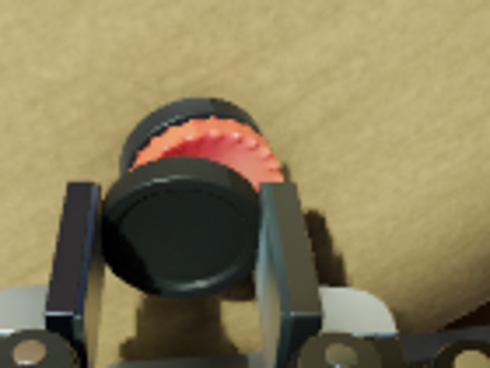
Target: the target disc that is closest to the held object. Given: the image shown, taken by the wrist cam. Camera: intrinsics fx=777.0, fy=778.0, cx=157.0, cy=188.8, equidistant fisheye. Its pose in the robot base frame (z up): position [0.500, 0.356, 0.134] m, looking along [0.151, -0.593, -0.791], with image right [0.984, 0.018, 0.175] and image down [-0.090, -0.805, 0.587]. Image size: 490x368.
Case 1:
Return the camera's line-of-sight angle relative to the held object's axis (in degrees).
43°
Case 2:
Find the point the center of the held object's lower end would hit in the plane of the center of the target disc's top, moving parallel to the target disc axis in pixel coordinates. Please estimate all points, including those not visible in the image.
(176, 202)
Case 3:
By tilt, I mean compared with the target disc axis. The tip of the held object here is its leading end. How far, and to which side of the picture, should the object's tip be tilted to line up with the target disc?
12° to the left
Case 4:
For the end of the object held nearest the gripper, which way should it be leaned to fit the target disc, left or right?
right
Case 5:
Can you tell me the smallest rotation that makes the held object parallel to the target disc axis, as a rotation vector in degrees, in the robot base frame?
[-4, 11, 0]
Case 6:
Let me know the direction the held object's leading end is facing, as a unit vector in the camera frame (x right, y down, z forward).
[0.02, -0.65, 0.76]
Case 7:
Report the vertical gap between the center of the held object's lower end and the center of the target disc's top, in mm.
5.6 mm
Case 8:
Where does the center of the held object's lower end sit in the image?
(182, 219)
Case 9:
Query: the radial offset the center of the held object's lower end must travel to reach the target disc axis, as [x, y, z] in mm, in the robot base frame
[6.6, -0.3, 0.0]
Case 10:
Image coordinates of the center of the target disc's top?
(208, 200)
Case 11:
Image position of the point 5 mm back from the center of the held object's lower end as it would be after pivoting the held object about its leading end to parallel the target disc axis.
(187, 236)
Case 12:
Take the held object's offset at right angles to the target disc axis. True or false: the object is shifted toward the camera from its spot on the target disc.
True
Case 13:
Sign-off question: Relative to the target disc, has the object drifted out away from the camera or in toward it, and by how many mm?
In toward the camera, 2.3 mm
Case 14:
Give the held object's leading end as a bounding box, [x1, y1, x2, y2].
[100, 154, 264, 276]
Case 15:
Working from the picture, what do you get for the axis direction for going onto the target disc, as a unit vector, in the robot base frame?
[0.00, 0.00, -1.00]
